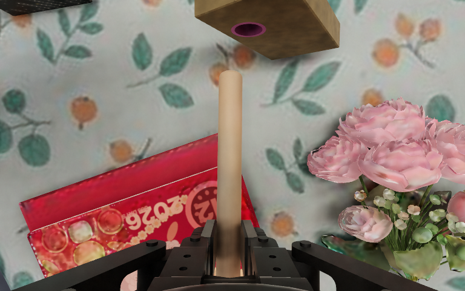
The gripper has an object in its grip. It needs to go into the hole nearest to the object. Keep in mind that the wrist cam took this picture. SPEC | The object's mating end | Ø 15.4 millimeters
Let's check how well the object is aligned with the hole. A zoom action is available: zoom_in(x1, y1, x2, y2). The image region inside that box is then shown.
zoom_in(100, 0, 280, 180)
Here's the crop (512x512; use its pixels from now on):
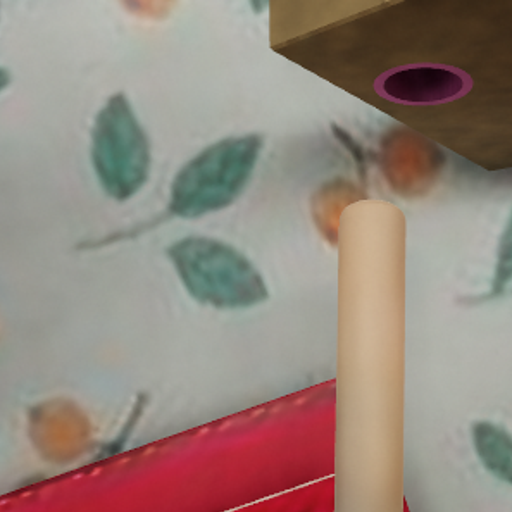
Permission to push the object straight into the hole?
Not yet. Swing the object's back end 7 deg away from the camera, pivoting on its leading end. Shift the object 11.6 mm right and 10.6 mm away from the camera. Then guide it straight in.
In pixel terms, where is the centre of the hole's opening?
x=423, y=85
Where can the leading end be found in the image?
x=372, y=203
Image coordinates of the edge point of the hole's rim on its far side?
x=421, y=101
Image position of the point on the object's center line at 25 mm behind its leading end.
x=371, y=311
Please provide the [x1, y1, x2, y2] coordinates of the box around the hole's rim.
[383, 67, 462, 101]
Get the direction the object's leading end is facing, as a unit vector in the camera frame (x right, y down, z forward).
[0.01, -1.00, 0.06]
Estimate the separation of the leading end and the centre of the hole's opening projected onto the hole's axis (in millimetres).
30.7
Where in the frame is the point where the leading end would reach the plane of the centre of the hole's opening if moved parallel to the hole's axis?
x=373, y=66
